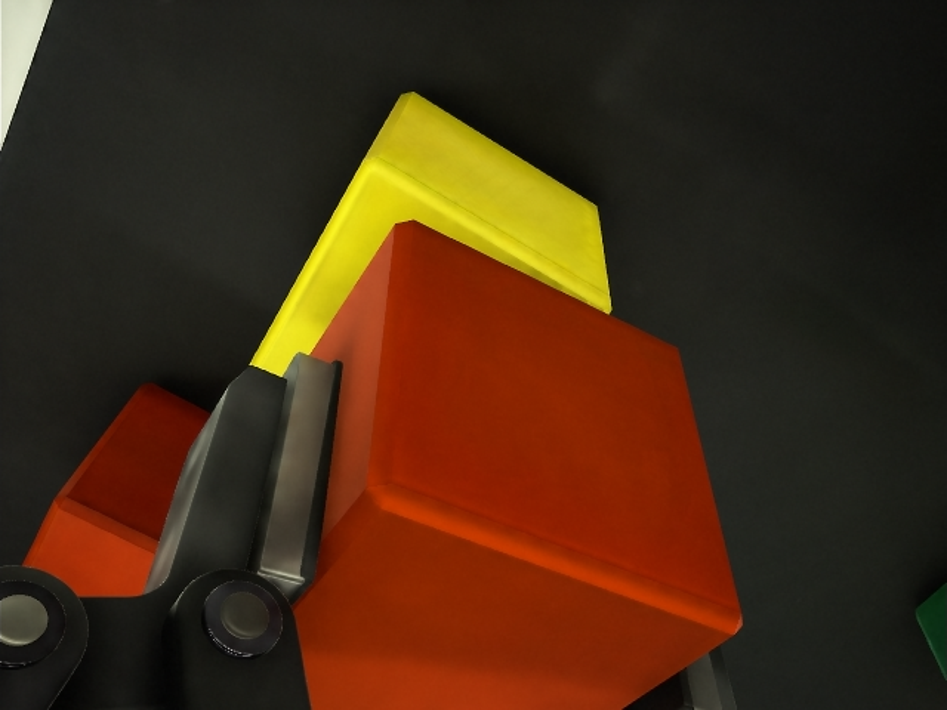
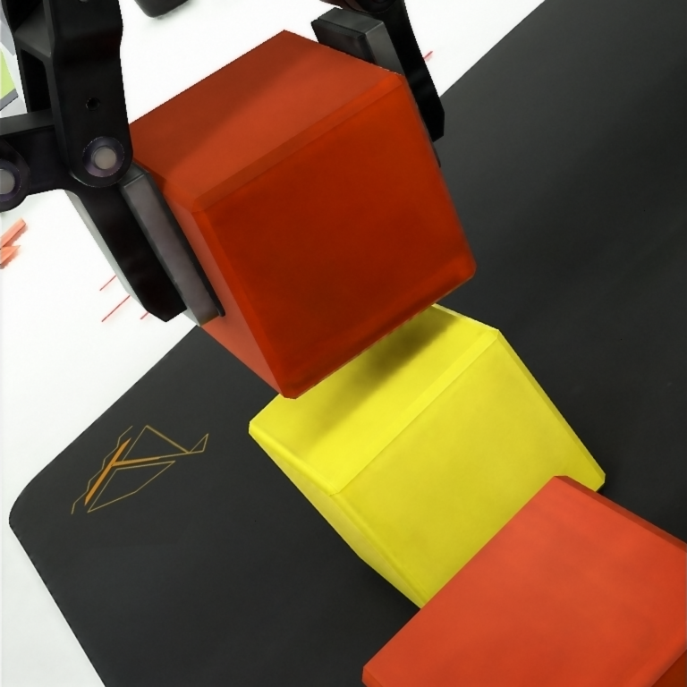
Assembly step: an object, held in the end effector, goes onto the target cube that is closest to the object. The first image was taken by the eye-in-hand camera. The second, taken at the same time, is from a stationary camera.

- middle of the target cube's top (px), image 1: (423, 343)
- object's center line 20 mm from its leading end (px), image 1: (465, 479)
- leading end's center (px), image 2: (331, 300)
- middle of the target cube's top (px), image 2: (362, 378)
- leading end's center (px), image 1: (466, 383)
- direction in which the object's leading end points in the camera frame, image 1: [0.00, -0.68, 0.73]
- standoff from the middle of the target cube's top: 16.0 mm
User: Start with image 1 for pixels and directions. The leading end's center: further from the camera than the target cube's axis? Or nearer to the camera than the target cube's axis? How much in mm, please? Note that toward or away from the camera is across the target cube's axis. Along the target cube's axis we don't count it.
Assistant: 3.2 mm nearer
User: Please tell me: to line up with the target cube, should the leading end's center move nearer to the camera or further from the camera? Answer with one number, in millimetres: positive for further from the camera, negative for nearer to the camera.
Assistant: 3.2
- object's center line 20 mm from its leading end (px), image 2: (298, 227)
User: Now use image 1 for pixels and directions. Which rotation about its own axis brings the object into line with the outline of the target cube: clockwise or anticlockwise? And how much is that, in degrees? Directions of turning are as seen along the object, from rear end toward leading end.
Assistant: 0°
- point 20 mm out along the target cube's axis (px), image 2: (310, 314)
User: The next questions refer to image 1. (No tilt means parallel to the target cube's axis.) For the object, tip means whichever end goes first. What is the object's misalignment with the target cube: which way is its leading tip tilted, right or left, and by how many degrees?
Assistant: Left, 6 degrees
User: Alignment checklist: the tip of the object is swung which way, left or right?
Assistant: left
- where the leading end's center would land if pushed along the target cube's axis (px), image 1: (473, 336)
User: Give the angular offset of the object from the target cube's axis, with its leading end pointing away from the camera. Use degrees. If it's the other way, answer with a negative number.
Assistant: -13
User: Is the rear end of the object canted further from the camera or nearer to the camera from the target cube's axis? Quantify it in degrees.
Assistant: 13° further
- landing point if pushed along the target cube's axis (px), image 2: (372, 351)
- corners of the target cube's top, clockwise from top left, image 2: (244, 423), (392, 283), (494, 327), (327, 490)
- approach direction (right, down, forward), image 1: [0.07, -0.48, 0.87]
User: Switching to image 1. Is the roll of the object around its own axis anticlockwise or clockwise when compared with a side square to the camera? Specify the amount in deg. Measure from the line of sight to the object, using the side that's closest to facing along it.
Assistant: 30° clockwise
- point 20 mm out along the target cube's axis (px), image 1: (409, 402)
